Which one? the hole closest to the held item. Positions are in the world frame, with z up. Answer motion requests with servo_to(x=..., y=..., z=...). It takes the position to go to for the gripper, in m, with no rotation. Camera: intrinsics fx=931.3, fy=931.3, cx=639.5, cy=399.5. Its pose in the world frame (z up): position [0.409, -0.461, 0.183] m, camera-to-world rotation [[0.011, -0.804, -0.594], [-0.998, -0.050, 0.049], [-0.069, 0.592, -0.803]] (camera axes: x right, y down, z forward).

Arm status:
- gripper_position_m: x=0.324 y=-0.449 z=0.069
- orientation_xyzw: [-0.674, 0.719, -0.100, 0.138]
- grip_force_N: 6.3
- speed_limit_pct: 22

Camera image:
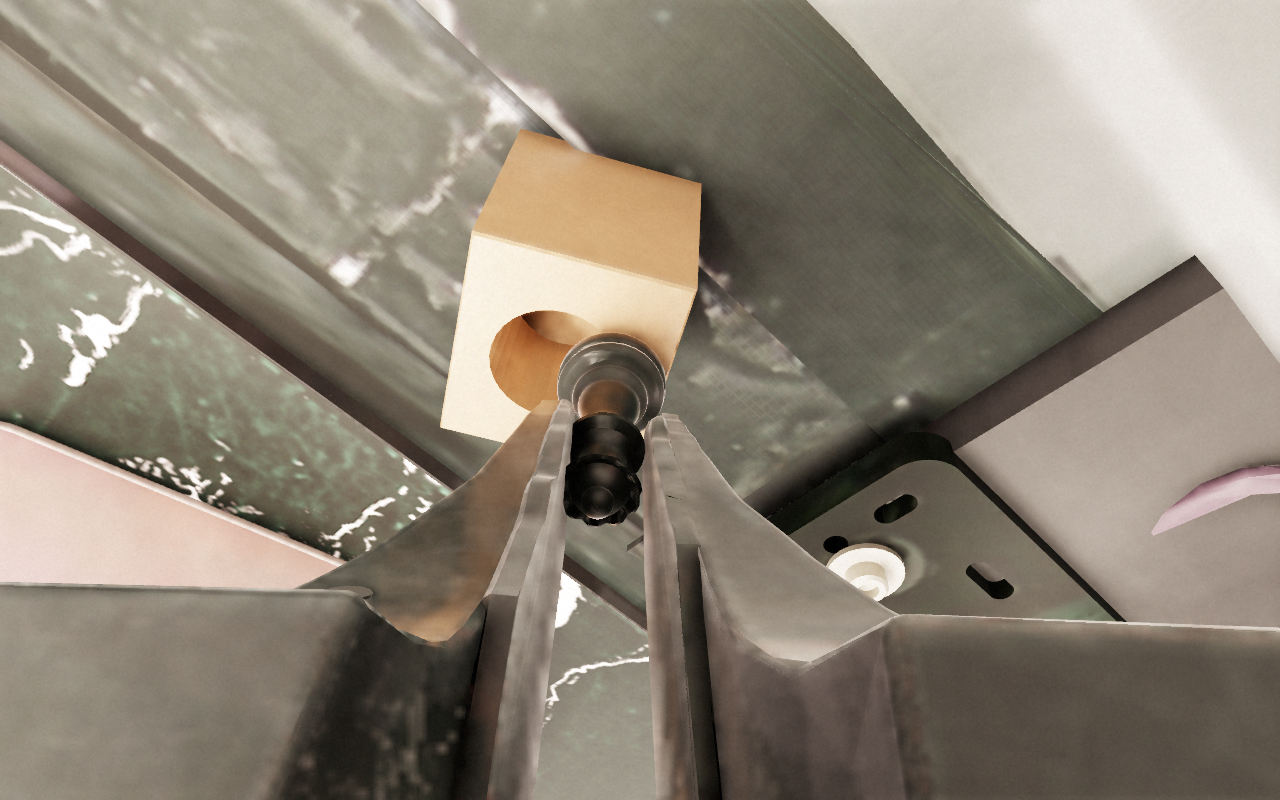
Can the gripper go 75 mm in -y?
servo_to(x=0.324, y=-0.524, z=0.069)
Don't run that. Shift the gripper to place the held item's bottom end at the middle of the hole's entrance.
servo_to(x=0.325, y=-0.438, z=0.066)
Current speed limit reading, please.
22%
